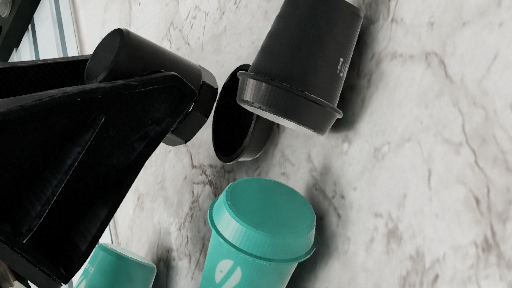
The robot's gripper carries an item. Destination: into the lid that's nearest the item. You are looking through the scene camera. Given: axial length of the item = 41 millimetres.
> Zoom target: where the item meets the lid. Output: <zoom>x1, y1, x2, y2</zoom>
<zoom>60, 0, 300, 240</zoom>
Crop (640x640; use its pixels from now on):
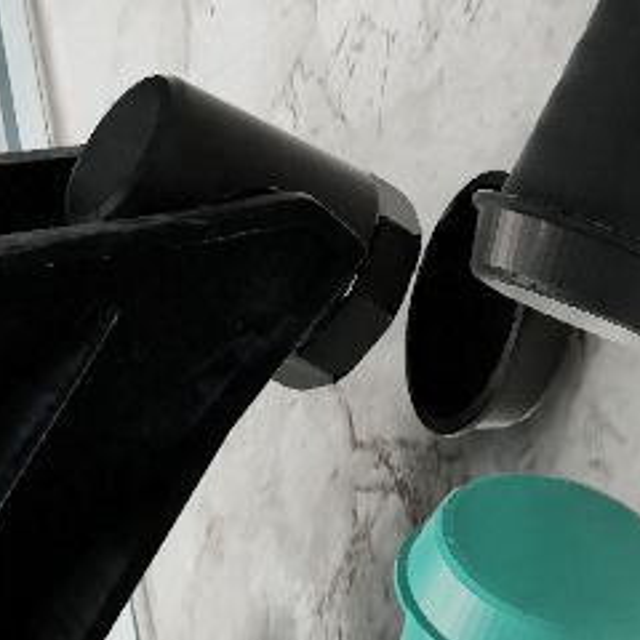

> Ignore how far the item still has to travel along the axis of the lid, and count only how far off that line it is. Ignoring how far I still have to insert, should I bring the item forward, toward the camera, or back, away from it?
I should bring it forward.

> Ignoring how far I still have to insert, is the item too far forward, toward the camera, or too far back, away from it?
It's too far back.

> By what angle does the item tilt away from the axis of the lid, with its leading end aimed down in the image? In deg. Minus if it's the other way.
16

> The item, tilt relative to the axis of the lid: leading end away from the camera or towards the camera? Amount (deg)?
3° away

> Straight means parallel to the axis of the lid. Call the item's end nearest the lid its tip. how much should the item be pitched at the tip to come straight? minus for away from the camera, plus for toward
+3°

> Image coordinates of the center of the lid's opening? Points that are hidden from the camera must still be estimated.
(464, 301)

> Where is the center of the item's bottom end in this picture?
(353, 294)

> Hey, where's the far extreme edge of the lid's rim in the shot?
(416, 289)

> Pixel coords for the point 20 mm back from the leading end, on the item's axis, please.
(238, 225)

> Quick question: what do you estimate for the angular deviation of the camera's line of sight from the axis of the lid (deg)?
65

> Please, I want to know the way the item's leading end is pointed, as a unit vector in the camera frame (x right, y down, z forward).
[0.76, 0.46, 0.47]

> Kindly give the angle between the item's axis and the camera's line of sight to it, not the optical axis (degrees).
65

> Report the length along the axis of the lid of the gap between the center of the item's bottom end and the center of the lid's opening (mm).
8.1

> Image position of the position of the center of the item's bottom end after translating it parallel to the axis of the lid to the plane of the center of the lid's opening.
(405, 307)
